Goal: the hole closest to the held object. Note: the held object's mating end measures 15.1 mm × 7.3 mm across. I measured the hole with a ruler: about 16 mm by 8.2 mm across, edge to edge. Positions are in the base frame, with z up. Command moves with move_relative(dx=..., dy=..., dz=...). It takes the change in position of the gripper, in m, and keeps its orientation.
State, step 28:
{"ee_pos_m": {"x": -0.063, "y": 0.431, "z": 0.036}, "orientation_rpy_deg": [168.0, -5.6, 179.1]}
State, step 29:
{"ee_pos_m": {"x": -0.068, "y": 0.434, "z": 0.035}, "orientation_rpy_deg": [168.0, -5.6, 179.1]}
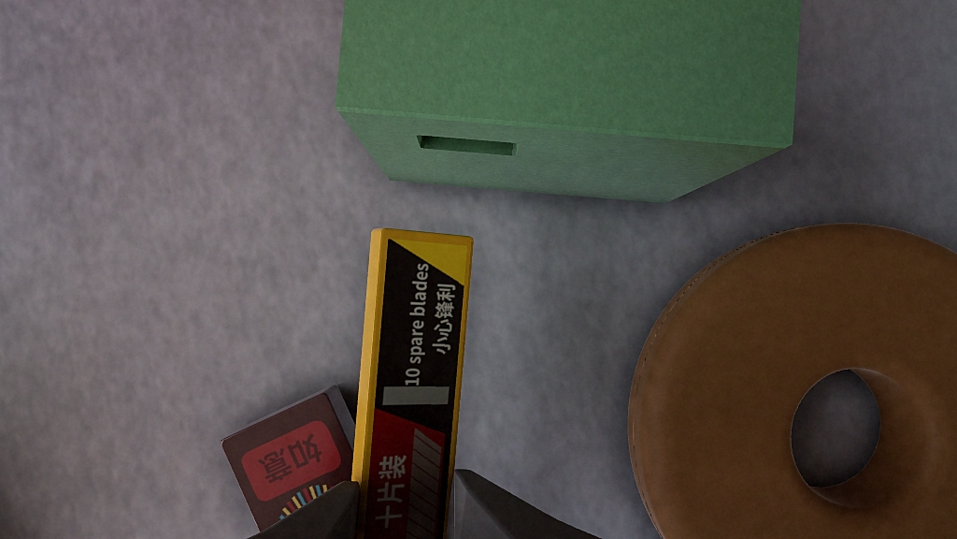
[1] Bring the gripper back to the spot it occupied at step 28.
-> move_relative(dx=0.005, dy=-0.003, dz=0.001)
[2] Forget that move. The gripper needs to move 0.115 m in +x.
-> move_relative(dx=0.115, dy=0.000, dz=0.000)
